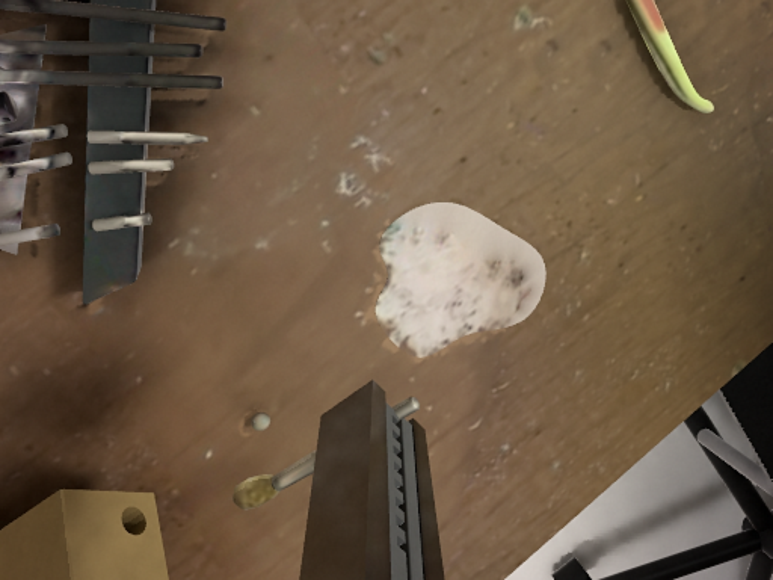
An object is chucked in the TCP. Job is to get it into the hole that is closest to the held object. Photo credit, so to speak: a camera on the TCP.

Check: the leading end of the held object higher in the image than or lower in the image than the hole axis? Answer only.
Lower

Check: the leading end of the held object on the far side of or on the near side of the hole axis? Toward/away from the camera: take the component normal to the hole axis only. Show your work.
Leading end at (237, 501), hole at (133, 520)
Gap along the axis ≈ 33.4 mm
Pushed straight in, it lands at (132, 562)
Its miss has a component of 21.0 px to the near side
Scale that way ≈ 3.64 px/mm
Offset = 21.0 / 3.64 = 5.8 mm
=> Near side

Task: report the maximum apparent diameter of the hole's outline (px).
30 px

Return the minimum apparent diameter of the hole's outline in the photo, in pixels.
23 px

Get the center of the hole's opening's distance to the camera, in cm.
19.6 cm

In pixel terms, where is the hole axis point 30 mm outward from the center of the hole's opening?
(224, 465)

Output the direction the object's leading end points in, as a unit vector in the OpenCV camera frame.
[-0.76, 0.51, 0.41]

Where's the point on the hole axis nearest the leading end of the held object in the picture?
(235, 458)

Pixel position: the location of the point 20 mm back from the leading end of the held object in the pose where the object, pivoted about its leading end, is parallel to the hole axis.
(310, 459)
